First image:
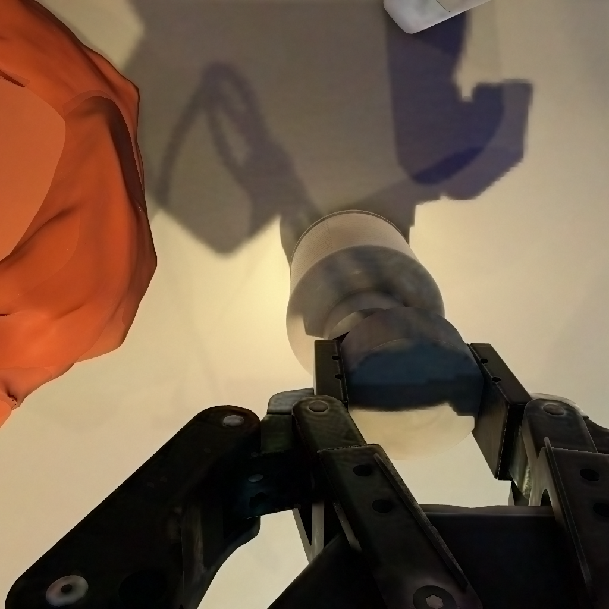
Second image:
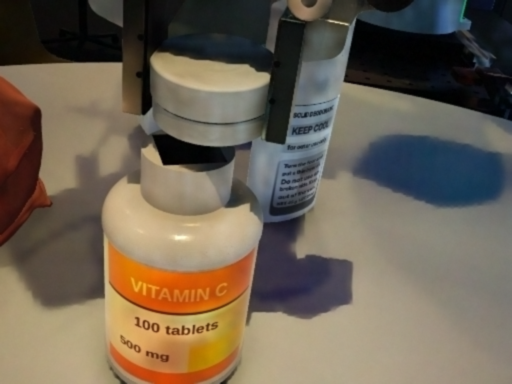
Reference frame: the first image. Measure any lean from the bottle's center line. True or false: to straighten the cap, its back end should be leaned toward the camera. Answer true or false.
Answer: true
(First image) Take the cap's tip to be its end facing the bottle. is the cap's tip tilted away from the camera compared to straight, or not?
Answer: no
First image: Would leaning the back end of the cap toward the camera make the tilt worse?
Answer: No
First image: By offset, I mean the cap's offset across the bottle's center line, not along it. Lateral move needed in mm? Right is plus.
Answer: -7 mm
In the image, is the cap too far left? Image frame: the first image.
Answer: No
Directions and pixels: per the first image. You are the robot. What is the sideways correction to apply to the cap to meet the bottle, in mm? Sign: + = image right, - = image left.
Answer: -7 mm
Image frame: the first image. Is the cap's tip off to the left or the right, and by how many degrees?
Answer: The right, 2°
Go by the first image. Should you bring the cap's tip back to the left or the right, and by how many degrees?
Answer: The left, 2°
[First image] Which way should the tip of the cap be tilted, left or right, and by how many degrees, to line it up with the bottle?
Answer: Left, 2 degrees
